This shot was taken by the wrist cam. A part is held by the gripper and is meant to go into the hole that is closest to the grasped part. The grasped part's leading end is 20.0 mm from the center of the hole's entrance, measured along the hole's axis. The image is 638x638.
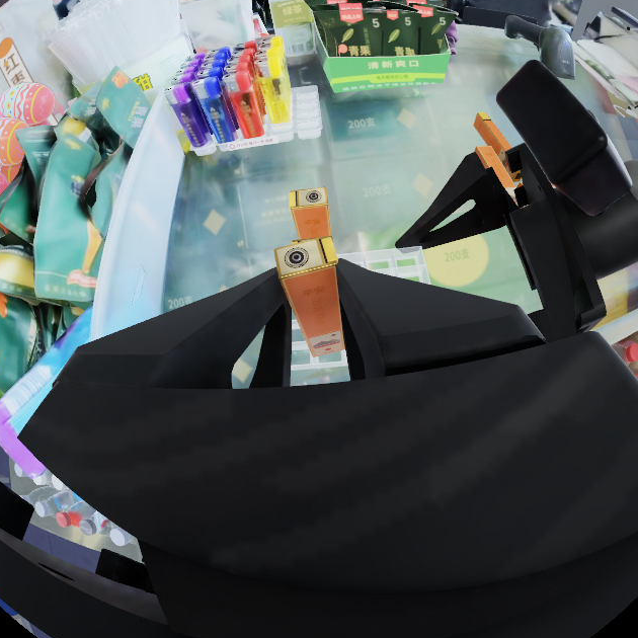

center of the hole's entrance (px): [328, 351]
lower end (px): [326, 344]
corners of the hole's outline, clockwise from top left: [311, 341], [343, 338], [345, 360], [313, 363]
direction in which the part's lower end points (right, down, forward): [0.12, 0.53, 0.84]
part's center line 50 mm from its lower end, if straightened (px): [318, 312]
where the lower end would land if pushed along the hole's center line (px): [329, 351]

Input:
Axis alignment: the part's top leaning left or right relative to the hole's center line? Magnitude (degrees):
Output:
left, 1 degree

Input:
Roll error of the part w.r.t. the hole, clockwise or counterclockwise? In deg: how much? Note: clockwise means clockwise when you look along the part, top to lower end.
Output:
counterclockwise, 9 degrees

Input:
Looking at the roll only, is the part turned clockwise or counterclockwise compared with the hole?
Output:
counterclockwise

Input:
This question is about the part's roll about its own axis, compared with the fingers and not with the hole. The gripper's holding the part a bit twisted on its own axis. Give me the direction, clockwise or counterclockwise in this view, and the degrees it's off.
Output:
Counterclockwise, 9°

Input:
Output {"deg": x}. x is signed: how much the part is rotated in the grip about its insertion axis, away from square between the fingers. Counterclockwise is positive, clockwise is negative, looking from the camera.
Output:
{"deg": 9}

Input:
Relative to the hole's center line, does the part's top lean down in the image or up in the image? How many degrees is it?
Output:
up, 5 degrees
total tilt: 5 degrees
